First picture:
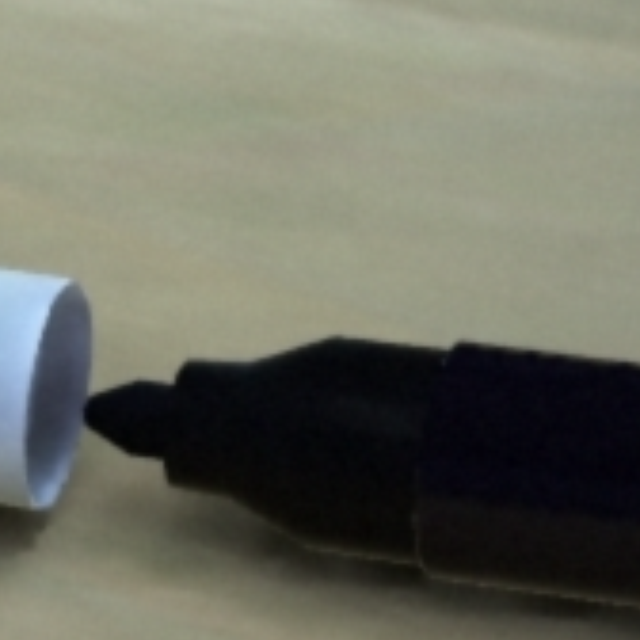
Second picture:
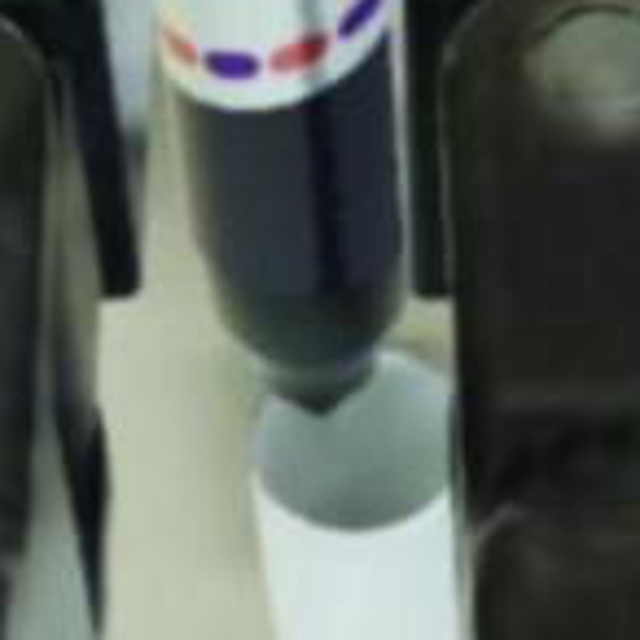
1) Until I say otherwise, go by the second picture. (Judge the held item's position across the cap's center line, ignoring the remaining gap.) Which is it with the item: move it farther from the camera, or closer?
Move it closer to the camera, 2.0 mm.
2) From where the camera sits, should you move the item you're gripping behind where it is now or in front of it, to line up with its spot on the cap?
In front
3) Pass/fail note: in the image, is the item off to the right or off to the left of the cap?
Off to the left
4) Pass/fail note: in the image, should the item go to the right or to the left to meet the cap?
To the right
